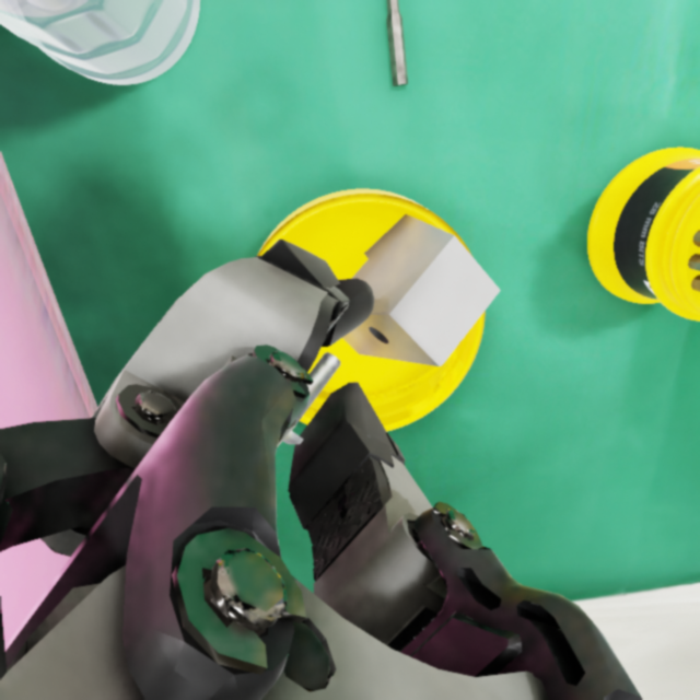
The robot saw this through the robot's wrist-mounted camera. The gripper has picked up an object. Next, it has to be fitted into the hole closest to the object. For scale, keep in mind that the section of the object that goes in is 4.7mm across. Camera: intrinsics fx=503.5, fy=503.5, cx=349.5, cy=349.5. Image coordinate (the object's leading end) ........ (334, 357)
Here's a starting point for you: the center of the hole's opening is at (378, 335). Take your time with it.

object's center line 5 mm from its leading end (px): (321, 373)
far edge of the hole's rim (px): (376, 337)
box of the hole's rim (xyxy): [368, 326, 388, 343]
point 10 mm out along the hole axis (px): (353, 365)
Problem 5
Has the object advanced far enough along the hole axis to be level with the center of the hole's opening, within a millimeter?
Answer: no
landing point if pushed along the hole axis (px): (364, 321)
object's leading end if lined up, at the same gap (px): (349, 371)
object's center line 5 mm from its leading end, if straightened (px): (320, 372)
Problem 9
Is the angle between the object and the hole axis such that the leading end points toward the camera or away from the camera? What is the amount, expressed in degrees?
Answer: toward, 1 deg
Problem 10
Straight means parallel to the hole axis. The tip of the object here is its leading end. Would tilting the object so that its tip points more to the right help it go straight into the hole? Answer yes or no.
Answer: yes
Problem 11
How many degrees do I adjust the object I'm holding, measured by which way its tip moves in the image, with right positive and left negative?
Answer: 3°
